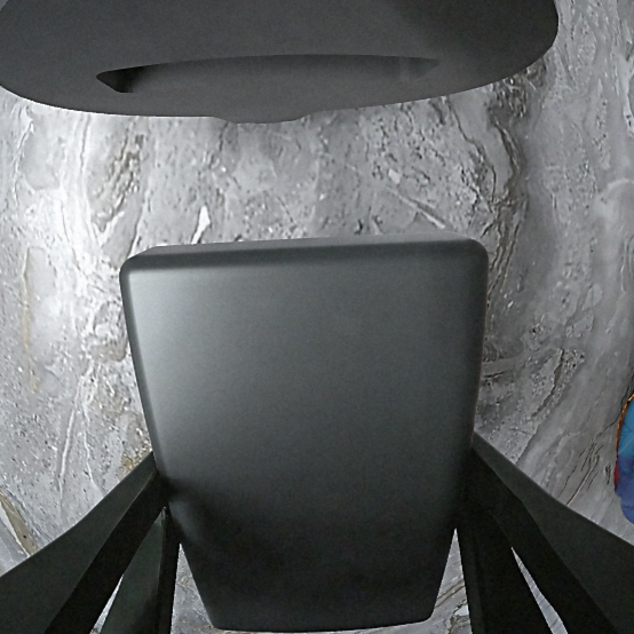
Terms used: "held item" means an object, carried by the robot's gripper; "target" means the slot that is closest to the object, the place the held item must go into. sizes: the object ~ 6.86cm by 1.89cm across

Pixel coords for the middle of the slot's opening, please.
(268, 69)
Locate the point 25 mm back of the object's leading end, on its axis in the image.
(308, 365)
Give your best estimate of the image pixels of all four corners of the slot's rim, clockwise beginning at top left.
(89, 74), (446, 59), (412, 81), (121, 94)
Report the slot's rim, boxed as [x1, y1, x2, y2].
[89, 59, 446, 94]
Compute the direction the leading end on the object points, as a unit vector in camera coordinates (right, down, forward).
[-0.05, -0.98, -0.17]
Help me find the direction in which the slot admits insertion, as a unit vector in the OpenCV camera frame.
[-0.05, -0.99, -0.16]
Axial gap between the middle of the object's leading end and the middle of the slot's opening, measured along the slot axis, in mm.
35.1 mm
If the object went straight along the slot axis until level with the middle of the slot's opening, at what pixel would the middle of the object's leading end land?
(293, 56)
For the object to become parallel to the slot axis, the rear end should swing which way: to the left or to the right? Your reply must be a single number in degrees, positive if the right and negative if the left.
0
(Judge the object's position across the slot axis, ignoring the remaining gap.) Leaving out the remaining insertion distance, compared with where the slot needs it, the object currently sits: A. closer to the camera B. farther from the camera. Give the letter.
A
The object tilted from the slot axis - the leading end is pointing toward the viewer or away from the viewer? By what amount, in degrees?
1 degree toward
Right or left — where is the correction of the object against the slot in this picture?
Left
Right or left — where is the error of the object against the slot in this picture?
Right
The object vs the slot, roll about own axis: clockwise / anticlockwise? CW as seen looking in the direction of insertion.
Anticlockwise
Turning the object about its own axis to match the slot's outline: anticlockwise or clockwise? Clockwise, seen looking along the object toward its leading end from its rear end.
Clockwise
